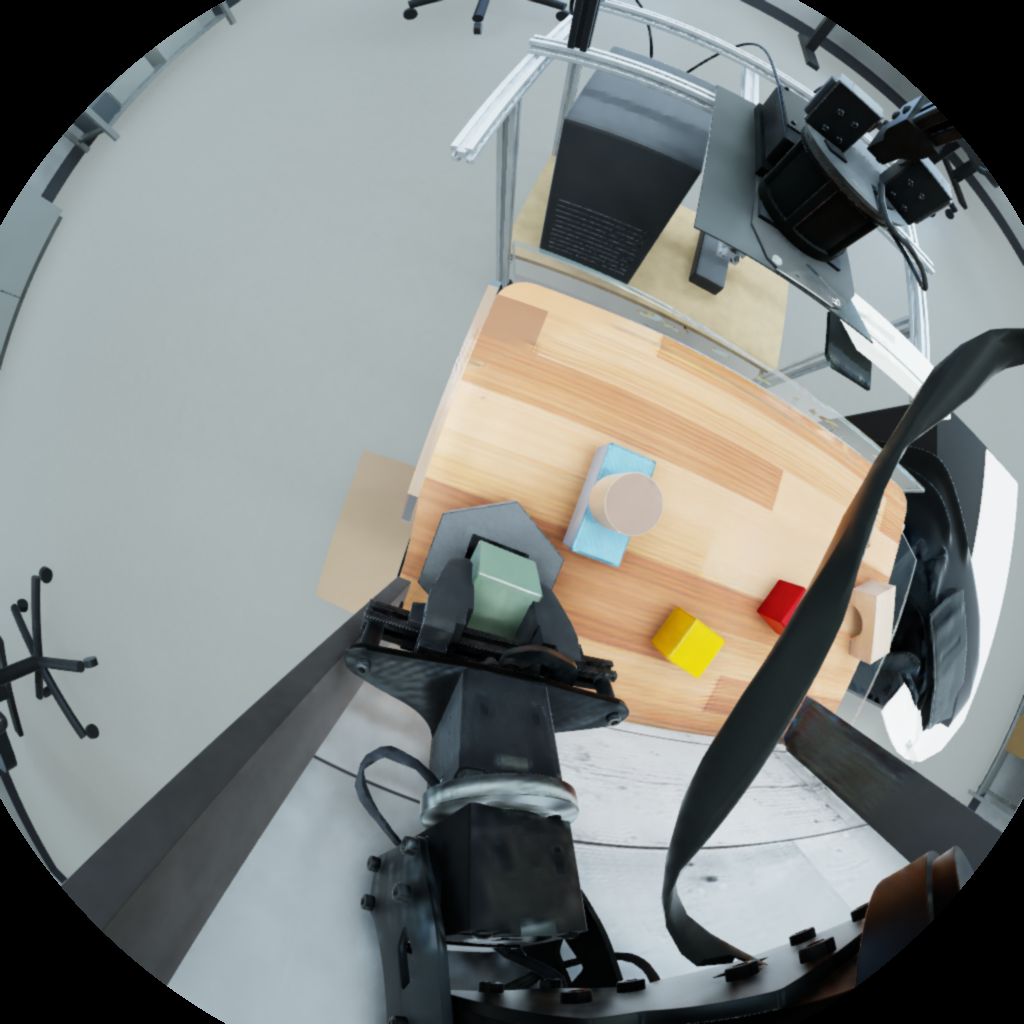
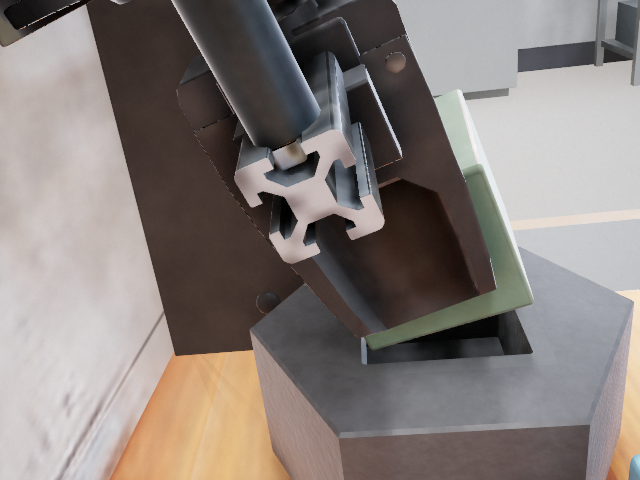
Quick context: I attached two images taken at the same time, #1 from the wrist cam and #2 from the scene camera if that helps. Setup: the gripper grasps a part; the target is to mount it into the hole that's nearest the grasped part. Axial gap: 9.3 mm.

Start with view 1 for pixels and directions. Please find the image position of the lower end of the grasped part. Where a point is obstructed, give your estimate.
[495, 574]
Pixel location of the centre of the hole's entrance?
[490, 571]
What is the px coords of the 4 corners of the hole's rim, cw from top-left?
[472, 533], [529, 554], [508, 609], [452, 588]
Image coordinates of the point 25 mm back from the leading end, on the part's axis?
[496, 606]
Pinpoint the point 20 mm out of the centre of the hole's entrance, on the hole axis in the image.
[489, 580]
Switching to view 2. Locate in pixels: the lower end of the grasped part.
[442, 277]
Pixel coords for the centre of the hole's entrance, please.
[436, 313]
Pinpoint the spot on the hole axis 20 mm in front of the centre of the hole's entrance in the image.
[432, 221]
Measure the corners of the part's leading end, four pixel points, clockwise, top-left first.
[371, 255], [505, 209], [536, 305], [371, 353]
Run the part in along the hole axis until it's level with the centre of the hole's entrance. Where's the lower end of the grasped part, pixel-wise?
[444, 318]
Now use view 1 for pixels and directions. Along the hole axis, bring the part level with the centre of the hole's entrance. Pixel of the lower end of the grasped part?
[495, 571]
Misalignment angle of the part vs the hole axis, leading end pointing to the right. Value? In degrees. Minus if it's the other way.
-1
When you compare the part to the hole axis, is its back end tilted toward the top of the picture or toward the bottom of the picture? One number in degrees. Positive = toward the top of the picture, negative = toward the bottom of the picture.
-21
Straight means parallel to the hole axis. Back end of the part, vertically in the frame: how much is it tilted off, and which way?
21°, down
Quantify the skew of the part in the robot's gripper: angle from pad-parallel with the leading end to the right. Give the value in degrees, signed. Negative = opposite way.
0
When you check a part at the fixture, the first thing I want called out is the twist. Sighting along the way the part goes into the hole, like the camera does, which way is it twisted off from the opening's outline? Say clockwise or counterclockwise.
clockwise
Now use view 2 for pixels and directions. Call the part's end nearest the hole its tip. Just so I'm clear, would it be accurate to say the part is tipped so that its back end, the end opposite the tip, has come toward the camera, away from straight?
Yes
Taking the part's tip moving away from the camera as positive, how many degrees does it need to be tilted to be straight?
-11°
